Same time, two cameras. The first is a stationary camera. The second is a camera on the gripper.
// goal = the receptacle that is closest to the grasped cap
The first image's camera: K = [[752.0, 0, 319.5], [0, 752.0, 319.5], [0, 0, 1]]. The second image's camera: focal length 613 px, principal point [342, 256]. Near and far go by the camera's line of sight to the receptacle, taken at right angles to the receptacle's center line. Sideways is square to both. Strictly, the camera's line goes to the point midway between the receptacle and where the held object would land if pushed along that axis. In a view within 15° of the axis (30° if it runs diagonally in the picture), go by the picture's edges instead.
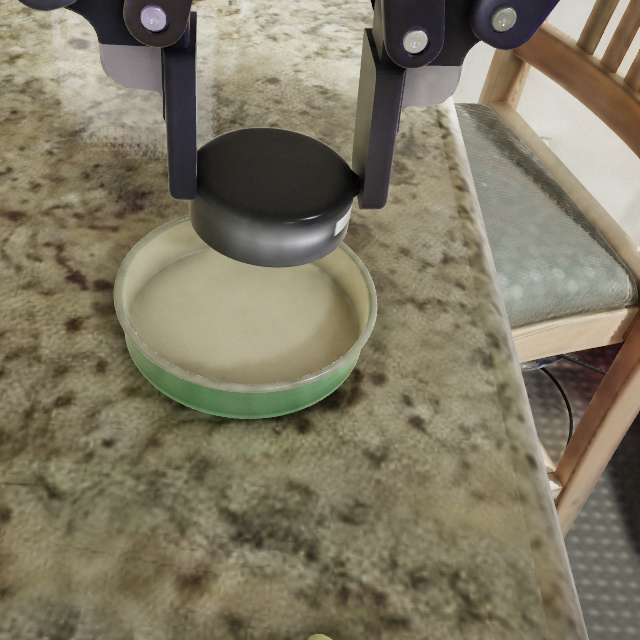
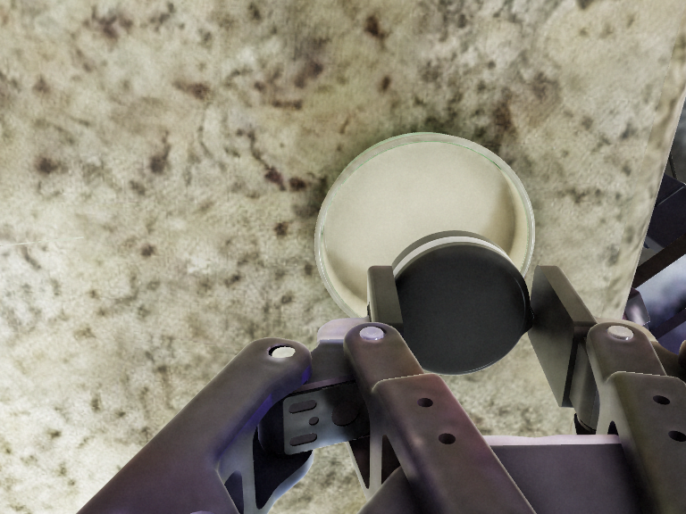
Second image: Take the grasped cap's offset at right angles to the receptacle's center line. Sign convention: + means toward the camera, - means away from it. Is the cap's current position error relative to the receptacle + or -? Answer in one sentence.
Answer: The error is -.

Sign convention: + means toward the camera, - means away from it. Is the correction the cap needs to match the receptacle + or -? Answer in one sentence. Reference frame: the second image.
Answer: The correction is +.

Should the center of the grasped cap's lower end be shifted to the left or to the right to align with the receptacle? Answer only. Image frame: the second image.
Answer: Left

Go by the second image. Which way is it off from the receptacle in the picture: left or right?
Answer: Right
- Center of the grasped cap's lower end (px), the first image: [269, 216]
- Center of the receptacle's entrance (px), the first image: [248, 286]
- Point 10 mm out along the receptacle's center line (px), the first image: [250, 260]
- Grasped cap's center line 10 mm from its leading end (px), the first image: [272, 183]
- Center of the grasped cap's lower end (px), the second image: [449, 293]
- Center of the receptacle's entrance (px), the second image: [424, 245]
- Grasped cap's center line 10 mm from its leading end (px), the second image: [456, 309]
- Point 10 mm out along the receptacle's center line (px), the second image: [429, 256]
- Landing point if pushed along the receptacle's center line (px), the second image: [434, 256]
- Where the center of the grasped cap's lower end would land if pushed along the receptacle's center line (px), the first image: [261, 297]
